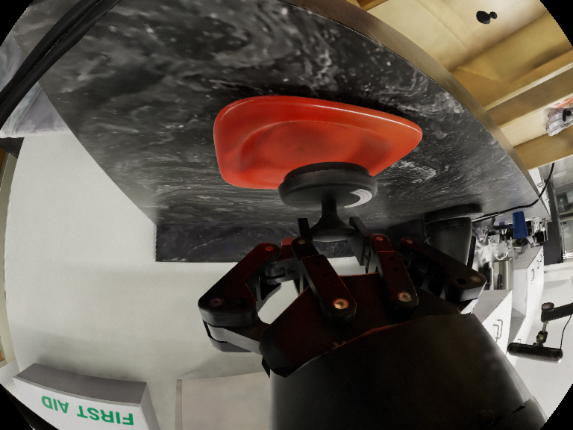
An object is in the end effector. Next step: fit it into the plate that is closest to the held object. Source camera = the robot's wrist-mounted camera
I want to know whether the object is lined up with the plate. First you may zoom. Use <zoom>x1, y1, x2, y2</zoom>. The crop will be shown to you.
<zoom>200, 0, 540, 340</zoom>
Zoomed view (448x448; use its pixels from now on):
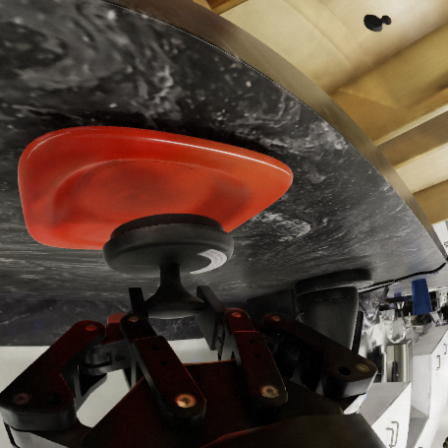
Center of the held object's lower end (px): (167, 237)
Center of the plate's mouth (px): (145, 216)
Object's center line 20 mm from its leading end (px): (169, 270)
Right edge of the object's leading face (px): (223, 233)
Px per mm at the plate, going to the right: 1.6
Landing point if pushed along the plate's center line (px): (164, 210)
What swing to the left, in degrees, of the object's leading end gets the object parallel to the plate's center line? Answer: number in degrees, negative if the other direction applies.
+1
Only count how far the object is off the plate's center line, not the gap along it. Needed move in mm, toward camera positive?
-7.2 mm
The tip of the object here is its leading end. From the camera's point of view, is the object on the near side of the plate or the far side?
The near side.
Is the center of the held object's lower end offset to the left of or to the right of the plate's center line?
Right
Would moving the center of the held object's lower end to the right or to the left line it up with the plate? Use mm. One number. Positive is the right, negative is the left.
-11.9
